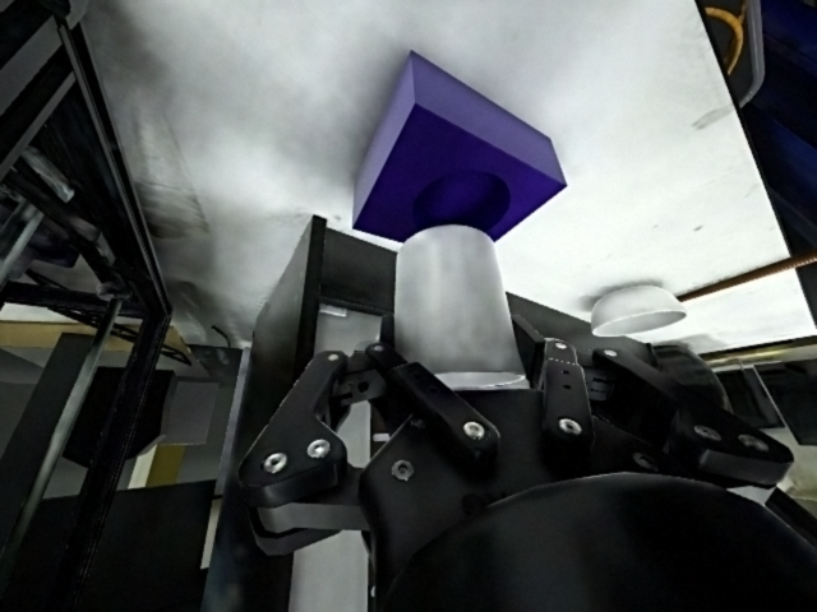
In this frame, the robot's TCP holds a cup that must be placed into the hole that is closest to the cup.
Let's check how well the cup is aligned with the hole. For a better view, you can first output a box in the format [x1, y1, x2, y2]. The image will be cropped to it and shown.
[320, 70, 650, 400]
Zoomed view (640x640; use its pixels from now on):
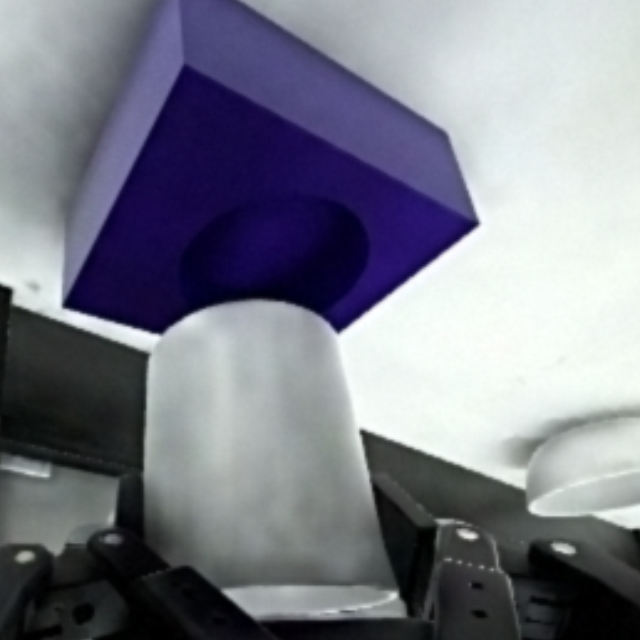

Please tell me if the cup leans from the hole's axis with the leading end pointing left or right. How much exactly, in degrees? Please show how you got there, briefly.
Leading end at (241, 354)
50 mm back along its center line: (253, 495)
If it were straight, that would be at (256, 494)
The difference has a component of 3.4 px left
At about 3.36 px/mm, that's 3.4 / 3.36 = 1.0 mm
Its tail end leans asin(1.0 / 50) = 1° that way, so its leading end points right
Final answer: right, 1°

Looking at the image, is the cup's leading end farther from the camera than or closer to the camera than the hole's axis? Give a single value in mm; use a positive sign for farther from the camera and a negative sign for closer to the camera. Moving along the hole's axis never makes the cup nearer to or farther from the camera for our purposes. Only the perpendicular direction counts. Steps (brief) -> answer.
Leading end at (241, 354), hole at (271, 273)
Gap along the axis ≈ 30.0 mm
Pushed straight in, it lands at (234, 284)
Its miss has a component of 4.3 px farther from the camera
Scale that way ≈ 1.93 px/mm
Offset = 4.3 / 1.93 = 2.2 mm
Final answer: 2.2

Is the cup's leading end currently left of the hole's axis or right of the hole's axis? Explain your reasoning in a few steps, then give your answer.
Leading end at (241, 354), hole at (271, 273)
Gap along the axis ≈ 30.0 mm
Pushed straight in, it lands at (234, 284)
Its miss has a component of 38.1 px left
Scale that way ≈ 2.88 px/mm
Offset = 38.1 / 2.88 = 13.2 mm
Final answer: left
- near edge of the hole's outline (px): (264, 196)
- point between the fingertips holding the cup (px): (247, 494)
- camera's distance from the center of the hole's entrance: 20.1 cm
